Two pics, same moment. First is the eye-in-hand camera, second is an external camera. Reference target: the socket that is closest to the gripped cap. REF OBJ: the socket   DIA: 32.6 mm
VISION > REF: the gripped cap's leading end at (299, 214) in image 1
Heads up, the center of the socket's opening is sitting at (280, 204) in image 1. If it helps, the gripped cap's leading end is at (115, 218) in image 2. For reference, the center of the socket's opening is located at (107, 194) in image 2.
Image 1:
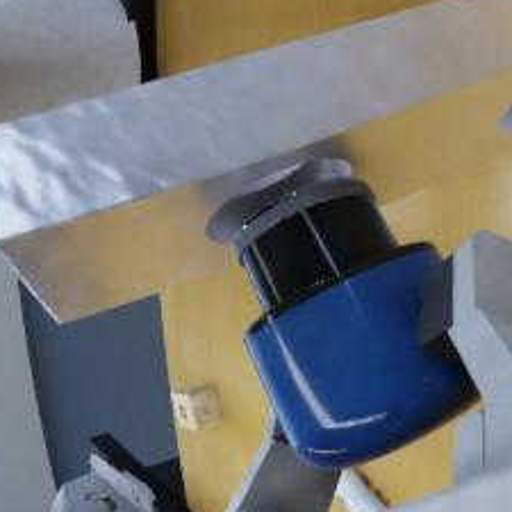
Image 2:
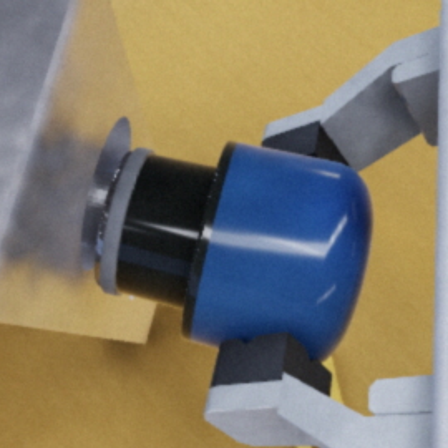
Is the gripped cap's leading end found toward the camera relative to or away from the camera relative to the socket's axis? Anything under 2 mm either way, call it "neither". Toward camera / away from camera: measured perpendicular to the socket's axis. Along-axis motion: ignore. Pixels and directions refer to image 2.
away

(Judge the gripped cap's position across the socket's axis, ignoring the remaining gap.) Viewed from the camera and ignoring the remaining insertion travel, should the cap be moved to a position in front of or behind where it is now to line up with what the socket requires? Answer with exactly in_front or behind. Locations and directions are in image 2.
in_front

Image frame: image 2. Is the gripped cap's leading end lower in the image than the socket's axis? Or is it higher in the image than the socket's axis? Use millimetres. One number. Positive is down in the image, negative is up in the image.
4

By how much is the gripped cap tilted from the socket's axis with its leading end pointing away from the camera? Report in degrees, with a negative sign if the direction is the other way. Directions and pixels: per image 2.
1
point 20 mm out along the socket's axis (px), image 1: (323, 290)
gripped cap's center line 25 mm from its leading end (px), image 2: (230, 245)
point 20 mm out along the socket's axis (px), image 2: (201, 218)
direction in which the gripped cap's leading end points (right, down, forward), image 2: [-0.97, -0.23, 0.04]
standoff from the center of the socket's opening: 2 mm
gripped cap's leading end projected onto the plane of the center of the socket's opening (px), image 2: (105, 215)
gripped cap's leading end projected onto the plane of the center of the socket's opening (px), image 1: (295, 205)

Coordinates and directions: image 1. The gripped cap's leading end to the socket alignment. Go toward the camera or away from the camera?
toward
